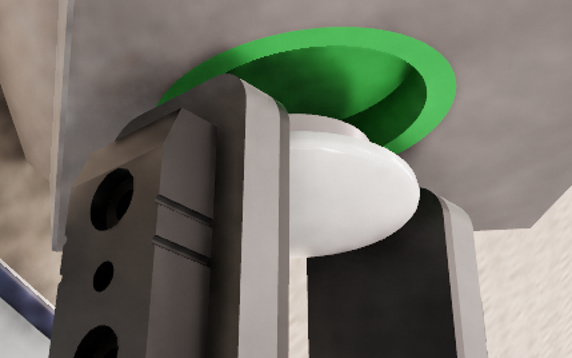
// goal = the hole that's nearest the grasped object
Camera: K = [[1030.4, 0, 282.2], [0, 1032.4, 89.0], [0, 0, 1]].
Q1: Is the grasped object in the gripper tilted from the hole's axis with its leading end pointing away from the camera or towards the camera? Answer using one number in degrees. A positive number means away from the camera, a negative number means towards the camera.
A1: 2.8
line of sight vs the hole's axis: 60.9°
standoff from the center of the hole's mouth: 4.4 mm
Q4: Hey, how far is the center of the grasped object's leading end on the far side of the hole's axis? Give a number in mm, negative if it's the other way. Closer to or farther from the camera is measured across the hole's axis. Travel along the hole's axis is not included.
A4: 1.3
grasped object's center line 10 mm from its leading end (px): (295, 229)
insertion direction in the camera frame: [-0.14, -0.85, 0.51]
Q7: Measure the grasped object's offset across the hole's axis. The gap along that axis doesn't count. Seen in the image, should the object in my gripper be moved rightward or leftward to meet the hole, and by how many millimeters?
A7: Rightward, 2.1 mm
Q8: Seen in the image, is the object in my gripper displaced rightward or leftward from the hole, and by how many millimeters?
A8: Leftward, 2.1 mm
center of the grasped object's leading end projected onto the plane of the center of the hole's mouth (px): (289, 123)
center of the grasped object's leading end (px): (294, 155)
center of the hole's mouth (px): (305, 115)
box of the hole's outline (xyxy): [181, 45, 426, 173]
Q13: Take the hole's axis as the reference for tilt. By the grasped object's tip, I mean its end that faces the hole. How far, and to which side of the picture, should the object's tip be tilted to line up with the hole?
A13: 7.4° to the left
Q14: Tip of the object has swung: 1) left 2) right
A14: 2
